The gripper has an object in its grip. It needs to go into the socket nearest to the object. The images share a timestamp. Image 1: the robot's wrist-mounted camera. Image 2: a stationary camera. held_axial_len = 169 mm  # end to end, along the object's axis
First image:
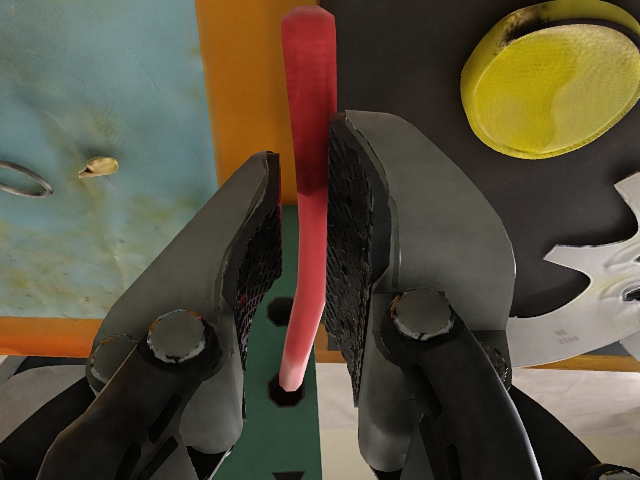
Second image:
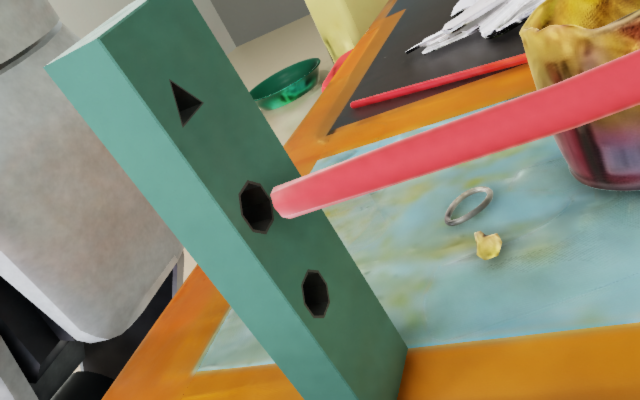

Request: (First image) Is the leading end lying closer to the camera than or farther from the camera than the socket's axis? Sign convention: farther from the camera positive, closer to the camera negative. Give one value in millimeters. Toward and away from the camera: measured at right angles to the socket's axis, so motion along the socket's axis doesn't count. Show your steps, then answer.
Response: The first image: leading end at (290, 379), socket at (286, 389)
The second image: leading end at (280, 203), socket at (256, 207)
Let g be the gap along the axis, d the offset away from the first image's camera, and s the offset to the right in the first image
s ≈ 1.5 mm
In the first image it looks 3.6 mm out along the axis: 0.4 g + 0.92 d - 0.01 s = 3.6
In the second image it looks 6.4 mm out along the axis: 0.81 g + 0.27 d - 0.52 s = 6.4
Solving: g = 8.8 mm, d = 0.1 mm
=> +0.1
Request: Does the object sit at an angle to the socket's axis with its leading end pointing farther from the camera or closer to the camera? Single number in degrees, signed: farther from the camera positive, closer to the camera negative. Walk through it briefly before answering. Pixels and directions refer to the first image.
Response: If it were straight, the object would be seen about 24° from end-on
It's seen about 18° from end-on
Its tail end leans 24 - 18 = 6° closer to the camera, so its leading end points farther from the camera
=> +6
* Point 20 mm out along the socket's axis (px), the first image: (286, 367)
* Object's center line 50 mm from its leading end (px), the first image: (292, 328)
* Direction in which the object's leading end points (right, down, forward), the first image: [-0.05, 0.51, 0.86]
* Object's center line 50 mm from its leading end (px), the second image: (446, 137)
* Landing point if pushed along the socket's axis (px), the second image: (254, 210)
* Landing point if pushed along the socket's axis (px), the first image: (290, 389)
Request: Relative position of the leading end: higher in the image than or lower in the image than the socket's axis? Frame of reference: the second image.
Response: Lower
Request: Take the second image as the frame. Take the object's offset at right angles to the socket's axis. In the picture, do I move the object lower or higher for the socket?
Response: Move it higher in the picture.
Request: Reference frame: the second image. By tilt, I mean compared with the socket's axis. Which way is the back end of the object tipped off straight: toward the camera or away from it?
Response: The back end is tipped toward the camera.
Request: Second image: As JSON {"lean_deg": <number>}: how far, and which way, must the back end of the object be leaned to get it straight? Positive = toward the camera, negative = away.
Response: {"lean_deg": -3}
